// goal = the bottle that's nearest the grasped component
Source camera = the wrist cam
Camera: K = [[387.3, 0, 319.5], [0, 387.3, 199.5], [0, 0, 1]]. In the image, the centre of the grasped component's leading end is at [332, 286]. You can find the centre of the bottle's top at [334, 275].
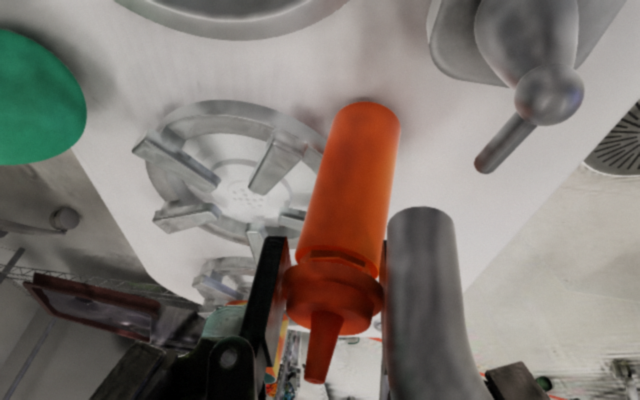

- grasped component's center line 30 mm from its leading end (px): [320, 379]
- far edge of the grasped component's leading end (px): [329, 307]
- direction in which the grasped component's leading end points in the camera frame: [0.15, -0.77, 0.62]
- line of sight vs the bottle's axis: 63°
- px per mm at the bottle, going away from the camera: 1.1
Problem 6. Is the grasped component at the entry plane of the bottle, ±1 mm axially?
no
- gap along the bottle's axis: 13.4 mm
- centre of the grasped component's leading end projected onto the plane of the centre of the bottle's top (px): [337, 252]
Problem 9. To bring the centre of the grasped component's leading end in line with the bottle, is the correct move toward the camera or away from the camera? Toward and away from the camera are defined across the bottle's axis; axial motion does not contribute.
away
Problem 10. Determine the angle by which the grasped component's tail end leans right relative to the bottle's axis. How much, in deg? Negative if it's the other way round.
+1
